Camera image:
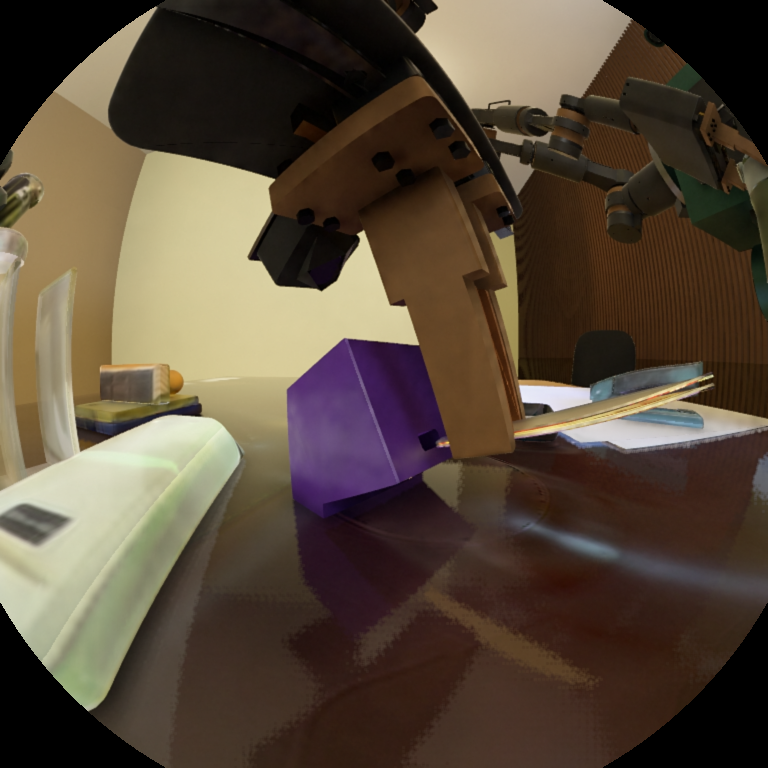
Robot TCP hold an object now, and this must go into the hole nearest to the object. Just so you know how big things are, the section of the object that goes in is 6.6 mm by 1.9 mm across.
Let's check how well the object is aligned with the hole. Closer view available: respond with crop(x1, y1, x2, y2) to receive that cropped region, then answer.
crop(360, 340, 540, 520)
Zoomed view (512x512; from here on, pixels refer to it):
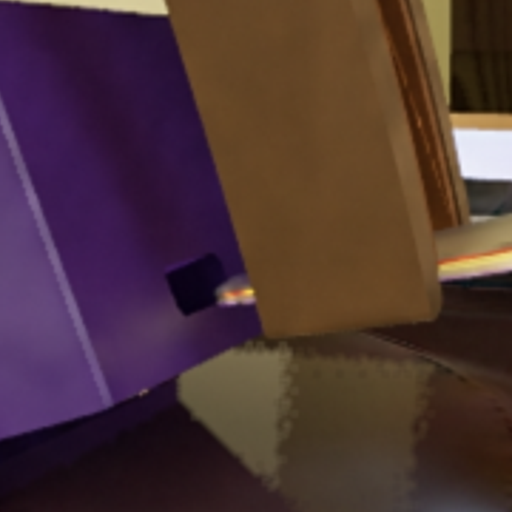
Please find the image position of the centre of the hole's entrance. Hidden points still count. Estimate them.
(199, 283)
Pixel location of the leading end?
(227, 290)
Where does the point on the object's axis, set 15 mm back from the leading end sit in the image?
(377, 265)
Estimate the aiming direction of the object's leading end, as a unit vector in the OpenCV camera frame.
[-0.74, 0.23, 0.63]
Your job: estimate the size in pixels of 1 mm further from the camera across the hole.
5.9
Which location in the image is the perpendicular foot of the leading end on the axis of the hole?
(222, 273)
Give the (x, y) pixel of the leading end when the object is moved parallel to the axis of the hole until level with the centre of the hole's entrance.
(204, 299)
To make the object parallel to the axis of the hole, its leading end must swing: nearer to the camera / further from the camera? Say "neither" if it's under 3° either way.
neither
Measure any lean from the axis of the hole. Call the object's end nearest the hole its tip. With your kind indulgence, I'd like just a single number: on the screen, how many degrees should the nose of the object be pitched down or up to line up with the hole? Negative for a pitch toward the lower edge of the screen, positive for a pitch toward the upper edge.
-11.6°
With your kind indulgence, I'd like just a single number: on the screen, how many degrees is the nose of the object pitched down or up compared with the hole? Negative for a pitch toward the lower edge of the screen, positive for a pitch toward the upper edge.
+11.6°
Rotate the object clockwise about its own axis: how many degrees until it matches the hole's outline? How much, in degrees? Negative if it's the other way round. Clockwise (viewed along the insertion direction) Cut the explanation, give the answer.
9.1
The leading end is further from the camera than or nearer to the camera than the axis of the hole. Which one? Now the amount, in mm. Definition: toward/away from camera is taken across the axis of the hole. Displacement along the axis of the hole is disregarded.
nearer, 0.3 mm
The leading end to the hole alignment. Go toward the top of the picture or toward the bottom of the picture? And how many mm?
up, 1.6 mm
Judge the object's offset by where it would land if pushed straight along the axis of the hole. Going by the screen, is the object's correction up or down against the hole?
The correction is up on the screen.
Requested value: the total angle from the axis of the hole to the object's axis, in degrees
11.7°
